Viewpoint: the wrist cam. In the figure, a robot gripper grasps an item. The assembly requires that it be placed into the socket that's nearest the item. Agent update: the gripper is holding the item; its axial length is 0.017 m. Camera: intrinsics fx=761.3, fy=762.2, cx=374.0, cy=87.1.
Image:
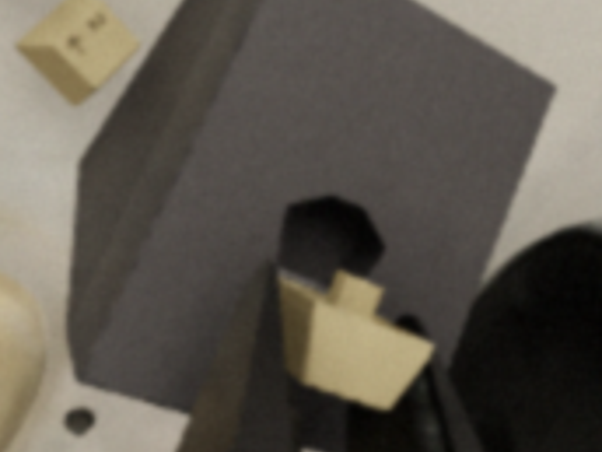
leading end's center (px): (315, 310)
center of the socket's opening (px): (330, 244)
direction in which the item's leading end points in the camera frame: [-0.44, 0.01, 0.90]
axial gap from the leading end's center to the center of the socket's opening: 14 mm
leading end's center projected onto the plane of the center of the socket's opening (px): (282, 285)

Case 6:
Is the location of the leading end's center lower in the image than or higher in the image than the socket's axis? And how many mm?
lower, 6 mm

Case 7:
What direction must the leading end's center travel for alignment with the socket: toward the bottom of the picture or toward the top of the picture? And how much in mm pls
up, 6 mm

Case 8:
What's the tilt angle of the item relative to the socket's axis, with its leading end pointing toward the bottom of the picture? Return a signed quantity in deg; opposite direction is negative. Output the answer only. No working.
1.1

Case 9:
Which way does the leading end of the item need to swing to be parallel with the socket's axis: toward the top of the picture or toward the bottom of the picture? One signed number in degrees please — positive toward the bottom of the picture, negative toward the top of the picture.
-1.1
